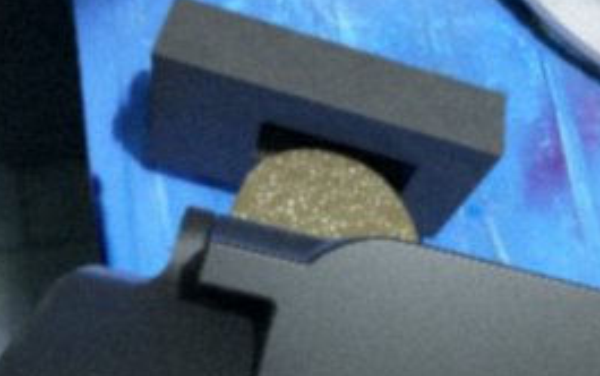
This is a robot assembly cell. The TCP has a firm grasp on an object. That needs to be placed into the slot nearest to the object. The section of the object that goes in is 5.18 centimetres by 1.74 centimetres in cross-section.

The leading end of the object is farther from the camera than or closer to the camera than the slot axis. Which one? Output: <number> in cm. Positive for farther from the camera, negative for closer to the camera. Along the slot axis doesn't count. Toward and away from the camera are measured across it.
-0.16

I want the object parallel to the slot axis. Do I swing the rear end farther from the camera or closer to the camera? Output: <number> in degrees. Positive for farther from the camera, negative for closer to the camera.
4

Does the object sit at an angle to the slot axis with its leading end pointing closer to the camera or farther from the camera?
Farther

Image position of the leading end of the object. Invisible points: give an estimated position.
(331, 167)

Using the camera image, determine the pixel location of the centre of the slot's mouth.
(333, 161)

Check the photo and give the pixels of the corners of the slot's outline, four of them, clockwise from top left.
(261, 119), (420, 166), (398, 198), (251, 156)

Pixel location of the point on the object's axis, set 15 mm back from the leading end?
(324, 200)

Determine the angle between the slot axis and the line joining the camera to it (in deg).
55

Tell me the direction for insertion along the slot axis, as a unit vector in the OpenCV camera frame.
[0.18, -0.82, 0.54]

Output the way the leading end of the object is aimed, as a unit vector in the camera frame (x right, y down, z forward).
[0.17, -0.78, 0.60]

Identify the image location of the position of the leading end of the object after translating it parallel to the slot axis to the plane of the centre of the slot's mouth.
(333, 158)

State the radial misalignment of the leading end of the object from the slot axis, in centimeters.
0.16
